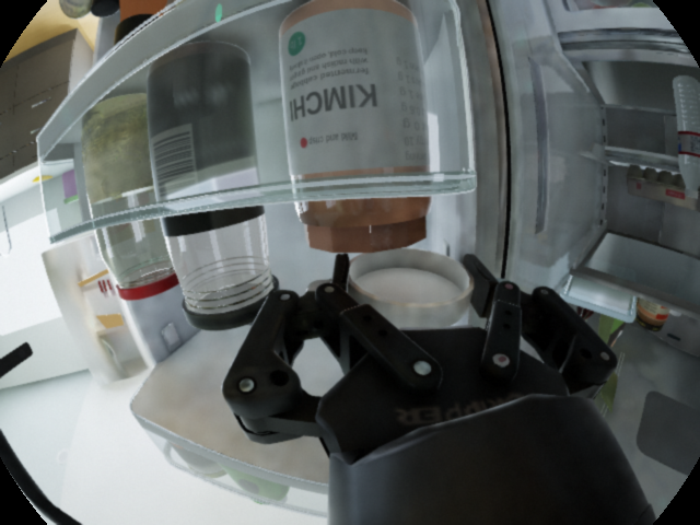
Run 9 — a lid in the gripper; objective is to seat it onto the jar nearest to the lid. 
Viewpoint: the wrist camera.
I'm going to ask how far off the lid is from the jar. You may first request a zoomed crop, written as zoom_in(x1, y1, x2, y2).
zoom_in(230, 80, 610, 460)
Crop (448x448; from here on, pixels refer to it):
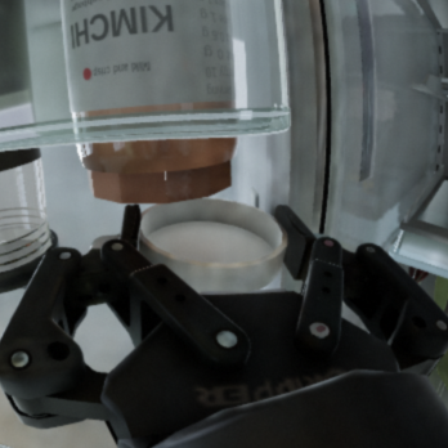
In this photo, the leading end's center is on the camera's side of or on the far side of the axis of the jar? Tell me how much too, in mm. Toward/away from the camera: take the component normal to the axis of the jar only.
Hard to tell from this view: somewhere between 10.0 mm to the camera's side and 0.0 mm. I'd look again from closer, or from another side.
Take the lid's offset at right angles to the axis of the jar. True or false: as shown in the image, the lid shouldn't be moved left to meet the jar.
False
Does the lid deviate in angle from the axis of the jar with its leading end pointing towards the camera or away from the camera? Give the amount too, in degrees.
towards, 4°
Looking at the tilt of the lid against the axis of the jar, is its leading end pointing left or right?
right
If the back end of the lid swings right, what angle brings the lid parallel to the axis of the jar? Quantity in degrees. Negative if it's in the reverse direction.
5
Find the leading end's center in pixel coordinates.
(212, 224)
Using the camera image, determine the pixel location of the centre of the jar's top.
(160, 181)
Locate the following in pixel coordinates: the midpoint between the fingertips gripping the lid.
(206, 216)
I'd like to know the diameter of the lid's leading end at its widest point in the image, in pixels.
154 px
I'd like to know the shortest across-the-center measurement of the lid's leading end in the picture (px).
69 px
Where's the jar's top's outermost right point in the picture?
(231, 178)
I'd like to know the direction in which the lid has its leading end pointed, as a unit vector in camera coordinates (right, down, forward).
[0.00, -0.91, -0.41]
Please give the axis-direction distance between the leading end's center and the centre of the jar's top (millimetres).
21.5 mm
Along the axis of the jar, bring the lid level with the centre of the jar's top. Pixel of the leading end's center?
(211, 180)
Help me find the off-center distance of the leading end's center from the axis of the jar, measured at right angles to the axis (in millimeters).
23.6 mm
